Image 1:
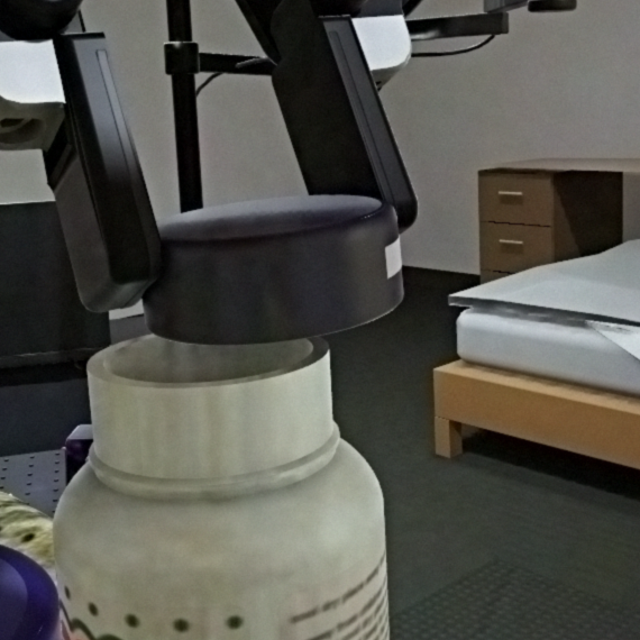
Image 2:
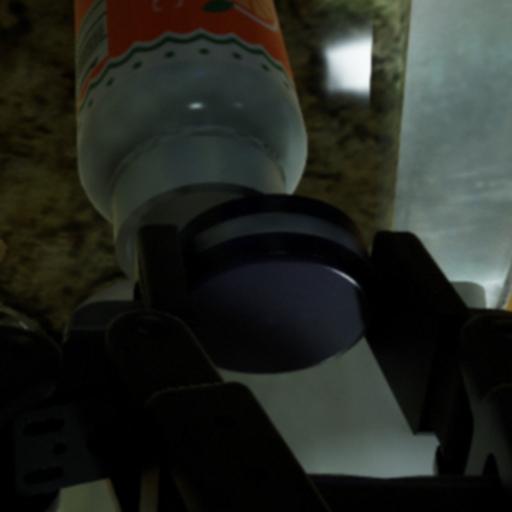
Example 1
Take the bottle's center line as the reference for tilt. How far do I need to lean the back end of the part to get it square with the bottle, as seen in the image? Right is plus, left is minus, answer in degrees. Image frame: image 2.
3.5°
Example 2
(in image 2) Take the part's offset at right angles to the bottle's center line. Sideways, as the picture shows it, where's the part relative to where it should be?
Too far right
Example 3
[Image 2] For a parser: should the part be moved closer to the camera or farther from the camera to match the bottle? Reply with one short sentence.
It should be moved closer to the camera.
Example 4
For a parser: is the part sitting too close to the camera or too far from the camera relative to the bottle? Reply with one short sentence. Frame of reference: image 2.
It is too far from the camera.
